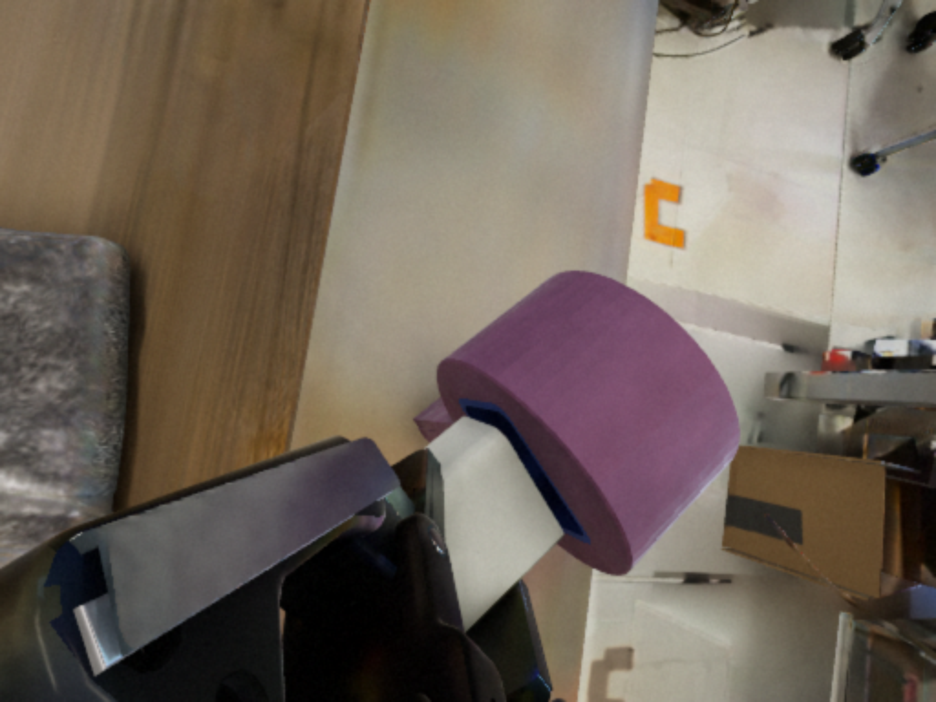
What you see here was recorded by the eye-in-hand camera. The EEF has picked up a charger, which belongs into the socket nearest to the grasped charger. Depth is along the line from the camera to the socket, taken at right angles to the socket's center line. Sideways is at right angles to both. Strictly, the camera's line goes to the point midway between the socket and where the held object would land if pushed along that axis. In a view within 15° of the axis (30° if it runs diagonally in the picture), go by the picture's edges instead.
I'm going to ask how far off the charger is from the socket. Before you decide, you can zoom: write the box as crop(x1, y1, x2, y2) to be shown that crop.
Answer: crop(400, 370, 620, 590)
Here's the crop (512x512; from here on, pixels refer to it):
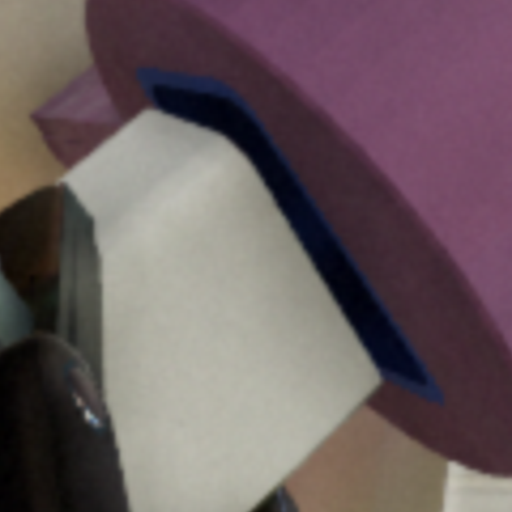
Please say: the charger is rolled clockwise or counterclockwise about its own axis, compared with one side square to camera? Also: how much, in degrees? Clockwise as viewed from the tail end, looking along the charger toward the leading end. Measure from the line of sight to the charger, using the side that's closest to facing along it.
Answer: Clockwise, 31 deg
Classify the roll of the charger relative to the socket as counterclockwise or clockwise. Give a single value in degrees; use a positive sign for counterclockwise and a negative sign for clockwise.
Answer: -6
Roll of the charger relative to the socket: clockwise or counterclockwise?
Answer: Clockwise
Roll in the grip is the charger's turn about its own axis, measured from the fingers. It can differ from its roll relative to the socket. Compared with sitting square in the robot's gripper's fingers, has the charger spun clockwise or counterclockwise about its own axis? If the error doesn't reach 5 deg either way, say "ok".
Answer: ok
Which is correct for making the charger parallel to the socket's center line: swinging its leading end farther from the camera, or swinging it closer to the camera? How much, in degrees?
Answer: 0 deg
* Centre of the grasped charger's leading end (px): (266, 242)
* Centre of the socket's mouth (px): (283, 230)
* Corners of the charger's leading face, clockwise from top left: (142, 100), (236, 135), (400, 393), (291, 327)
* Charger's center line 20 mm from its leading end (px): (136, 357)
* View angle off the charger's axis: 76 deg
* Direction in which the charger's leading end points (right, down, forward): [0.75, -0.58, 0.31]
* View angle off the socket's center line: 75 deg
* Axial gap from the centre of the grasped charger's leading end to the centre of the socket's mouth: 2.4 mm
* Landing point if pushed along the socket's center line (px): (282, 228)
